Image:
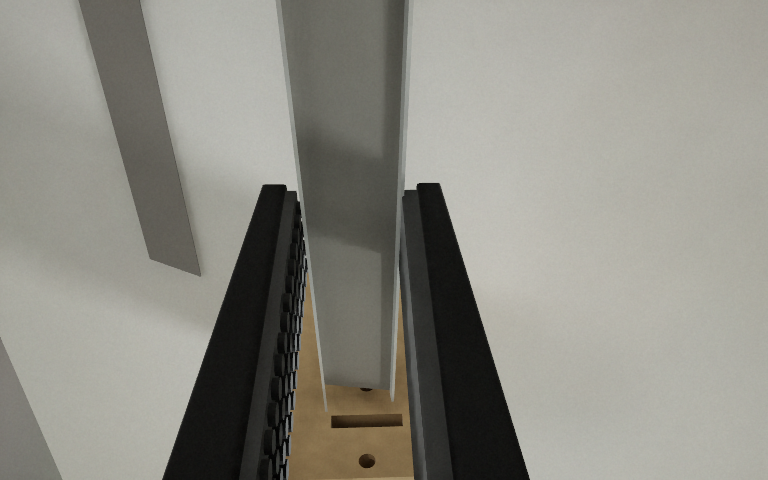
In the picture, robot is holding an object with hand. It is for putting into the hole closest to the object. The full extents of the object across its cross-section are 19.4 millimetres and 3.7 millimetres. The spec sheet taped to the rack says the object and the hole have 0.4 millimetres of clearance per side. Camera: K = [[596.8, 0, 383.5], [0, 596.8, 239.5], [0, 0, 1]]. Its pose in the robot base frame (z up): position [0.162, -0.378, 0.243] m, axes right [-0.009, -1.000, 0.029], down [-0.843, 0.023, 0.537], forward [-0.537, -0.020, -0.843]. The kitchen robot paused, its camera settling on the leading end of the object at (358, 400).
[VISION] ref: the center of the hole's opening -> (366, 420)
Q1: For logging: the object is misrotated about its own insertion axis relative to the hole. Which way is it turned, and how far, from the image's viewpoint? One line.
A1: counterclockwise 8.3 degrees

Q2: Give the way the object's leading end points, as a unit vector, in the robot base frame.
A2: [-0.97, 0.01, -0.24]

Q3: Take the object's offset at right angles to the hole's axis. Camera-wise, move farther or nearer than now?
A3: Nearer

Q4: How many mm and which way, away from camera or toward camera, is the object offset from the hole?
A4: 3 mm away from the camera.

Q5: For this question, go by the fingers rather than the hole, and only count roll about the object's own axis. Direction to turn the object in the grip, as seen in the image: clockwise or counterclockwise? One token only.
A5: clockwise

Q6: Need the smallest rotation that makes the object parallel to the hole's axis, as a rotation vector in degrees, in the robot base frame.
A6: [0, 14, 1]

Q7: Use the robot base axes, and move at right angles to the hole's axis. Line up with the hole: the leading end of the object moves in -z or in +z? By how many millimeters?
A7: 3 mm +z

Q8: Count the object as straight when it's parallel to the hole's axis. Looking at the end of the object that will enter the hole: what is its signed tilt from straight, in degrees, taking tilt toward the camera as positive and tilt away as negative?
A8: -13.7°
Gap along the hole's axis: 5 mm
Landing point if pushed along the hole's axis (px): (359, 412)
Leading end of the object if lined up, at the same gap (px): (366, 409)
